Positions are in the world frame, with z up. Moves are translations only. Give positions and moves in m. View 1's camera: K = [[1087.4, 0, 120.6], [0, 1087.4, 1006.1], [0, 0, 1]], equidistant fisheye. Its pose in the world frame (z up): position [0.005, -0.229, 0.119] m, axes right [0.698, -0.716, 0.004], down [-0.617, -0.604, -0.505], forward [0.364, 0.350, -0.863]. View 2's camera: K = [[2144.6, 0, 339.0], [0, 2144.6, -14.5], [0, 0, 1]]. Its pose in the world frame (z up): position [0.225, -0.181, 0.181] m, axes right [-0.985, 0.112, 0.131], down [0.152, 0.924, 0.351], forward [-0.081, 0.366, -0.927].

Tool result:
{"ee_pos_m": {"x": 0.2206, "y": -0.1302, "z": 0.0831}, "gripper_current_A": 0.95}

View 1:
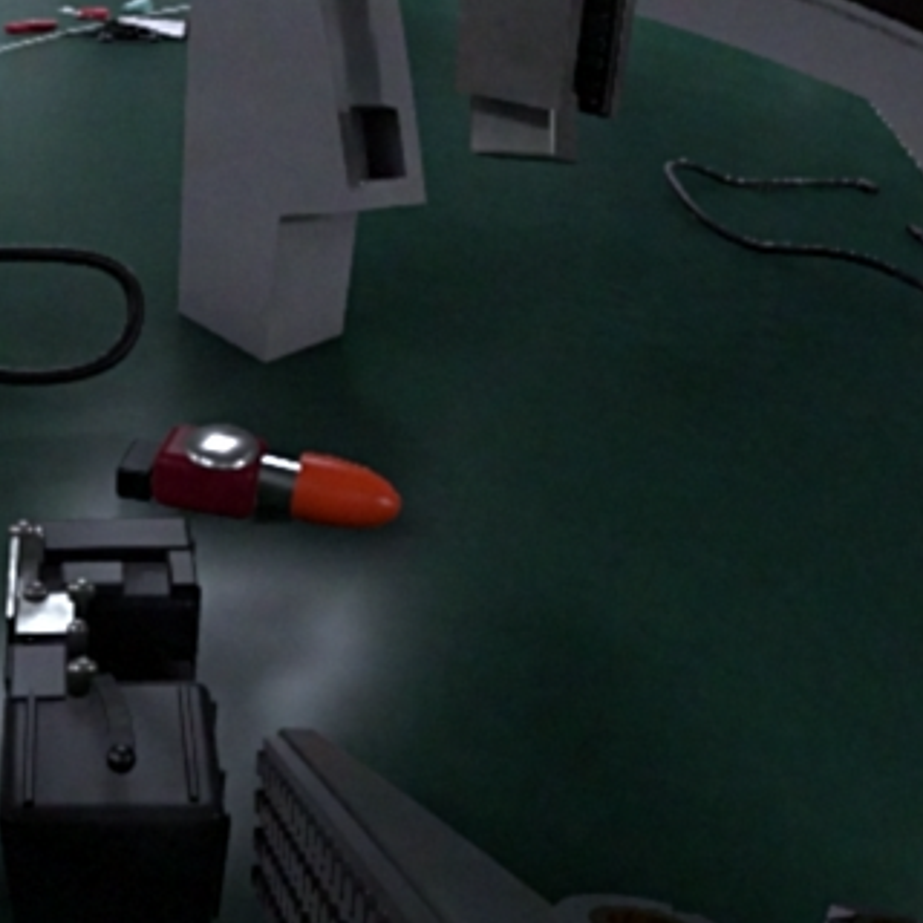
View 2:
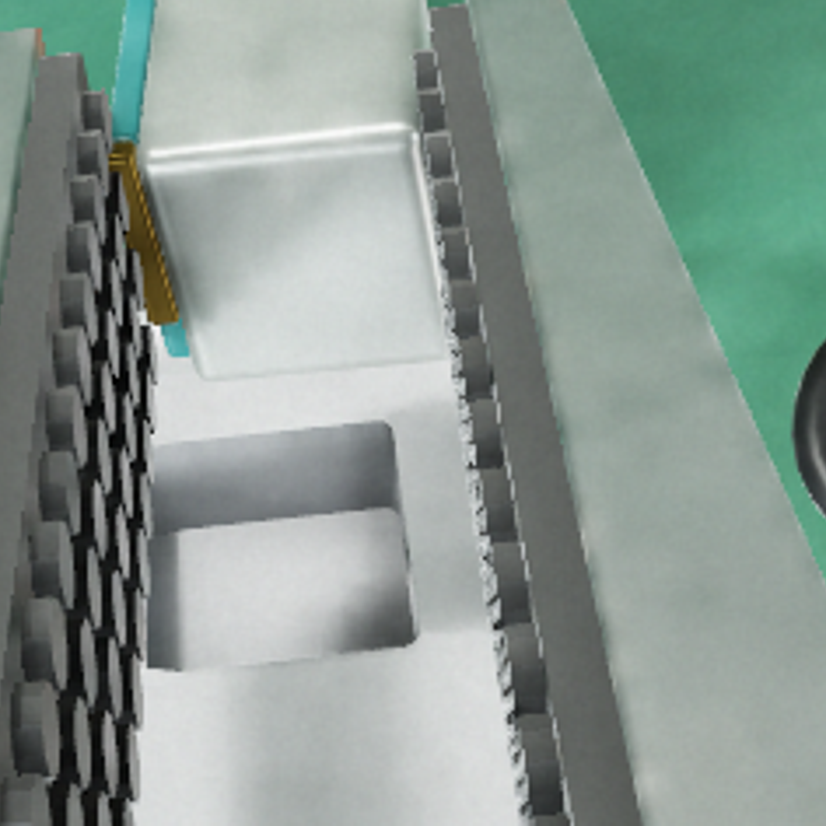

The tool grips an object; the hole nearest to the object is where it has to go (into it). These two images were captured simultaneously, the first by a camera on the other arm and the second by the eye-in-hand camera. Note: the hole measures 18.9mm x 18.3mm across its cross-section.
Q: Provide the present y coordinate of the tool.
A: -0.1302 m
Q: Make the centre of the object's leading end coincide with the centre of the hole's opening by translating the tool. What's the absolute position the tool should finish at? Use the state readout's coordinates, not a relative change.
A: {"x": 0.2255, "y": -0.1032, "z": 0.0694}
